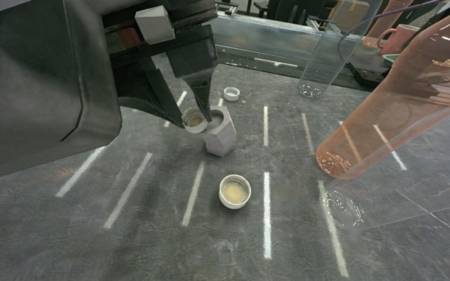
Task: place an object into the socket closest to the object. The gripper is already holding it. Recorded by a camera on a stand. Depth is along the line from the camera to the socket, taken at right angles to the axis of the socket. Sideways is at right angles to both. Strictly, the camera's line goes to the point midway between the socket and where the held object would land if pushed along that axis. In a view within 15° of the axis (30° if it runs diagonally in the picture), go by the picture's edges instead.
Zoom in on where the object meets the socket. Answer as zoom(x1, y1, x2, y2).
zoom(140, 70, 240, 170)
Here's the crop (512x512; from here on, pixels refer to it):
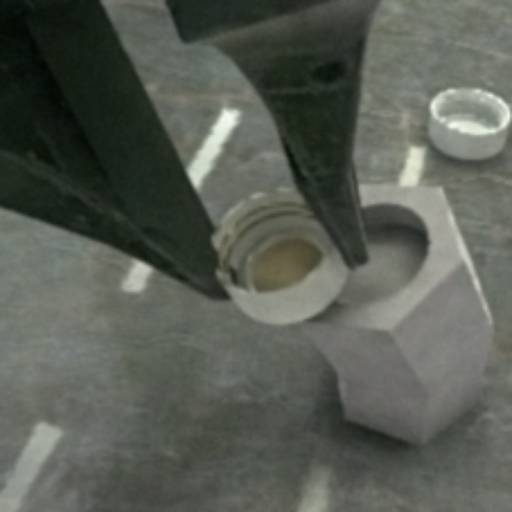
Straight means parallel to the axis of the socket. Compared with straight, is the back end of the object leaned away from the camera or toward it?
Toward the camera
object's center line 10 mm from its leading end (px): [277, 251]
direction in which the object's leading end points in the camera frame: [0.15, 0.44, 0.89]
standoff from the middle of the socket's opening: 0.3 cm
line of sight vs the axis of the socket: 43 degrees
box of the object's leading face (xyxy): [233, 225, 349, 326]
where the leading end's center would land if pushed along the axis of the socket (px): [296, 282]
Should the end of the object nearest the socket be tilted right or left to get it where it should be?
right
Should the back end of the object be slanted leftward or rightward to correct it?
It should be slanted leftward.
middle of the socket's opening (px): [369, 252]
